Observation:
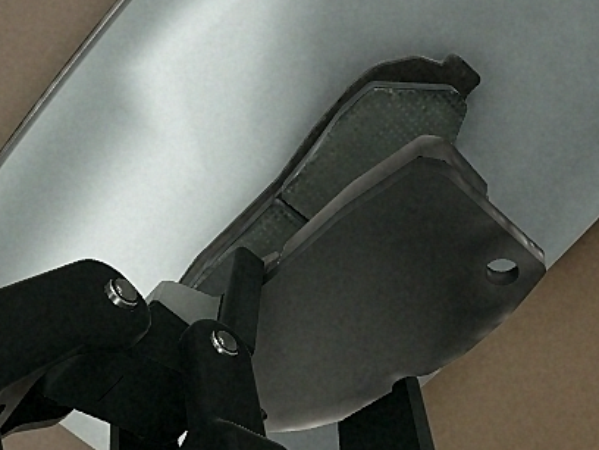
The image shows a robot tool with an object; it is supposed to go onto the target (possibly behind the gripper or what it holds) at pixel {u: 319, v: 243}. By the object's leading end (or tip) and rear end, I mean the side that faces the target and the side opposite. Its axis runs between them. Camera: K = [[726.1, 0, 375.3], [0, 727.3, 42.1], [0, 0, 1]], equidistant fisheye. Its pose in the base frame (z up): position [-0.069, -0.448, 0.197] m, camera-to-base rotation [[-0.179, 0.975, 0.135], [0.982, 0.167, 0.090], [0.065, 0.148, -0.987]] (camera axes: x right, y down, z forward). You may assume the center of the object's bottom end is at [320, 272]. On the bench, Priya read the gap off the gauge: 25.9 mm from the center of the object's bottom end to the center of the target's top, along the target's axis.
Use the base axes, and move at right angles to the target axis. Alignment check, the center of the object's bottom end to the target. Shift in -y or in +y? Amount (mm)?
0.2 mm +y

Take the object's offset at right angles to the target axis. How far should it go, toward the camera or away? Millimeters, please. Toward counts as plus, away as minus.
-4.7 mm

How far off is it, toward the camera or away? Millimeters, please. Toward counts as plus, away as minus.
+4.7 mm

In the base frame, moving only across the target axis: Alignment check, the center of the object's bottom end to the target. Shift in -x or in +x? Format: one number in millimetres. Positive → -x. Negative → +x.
-4.7

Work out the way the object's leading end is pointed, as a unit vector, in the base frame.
[-0.27, 0.16, -0.95]

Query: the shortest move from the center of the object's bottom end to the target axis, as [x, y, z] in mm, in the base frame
[4.7, 0.2, 0.0]

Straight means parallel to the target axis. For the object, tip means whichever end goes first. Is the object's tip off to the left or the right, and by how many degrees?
The right, 11.1°

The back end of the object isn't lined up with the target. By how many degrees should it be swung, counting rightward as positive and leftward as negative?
+11.1°

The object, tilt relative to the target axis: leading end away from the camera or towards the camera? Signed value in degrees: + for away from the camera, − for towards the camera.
-14.2

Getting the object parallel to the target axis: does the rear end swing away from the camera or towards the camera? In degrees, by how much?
14.2° towards

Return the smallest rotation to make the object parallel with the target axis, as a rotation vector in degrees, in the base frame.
[-9, -15, 0]

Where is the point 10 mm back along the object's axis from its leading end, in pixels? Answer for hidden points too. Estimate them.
[310, 303]

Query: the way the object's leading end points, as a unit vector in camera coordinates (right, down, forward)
[0.14, -0.37, 0.92]

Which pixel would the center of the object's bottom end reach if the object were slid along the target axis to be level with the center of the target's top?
[321, 227]
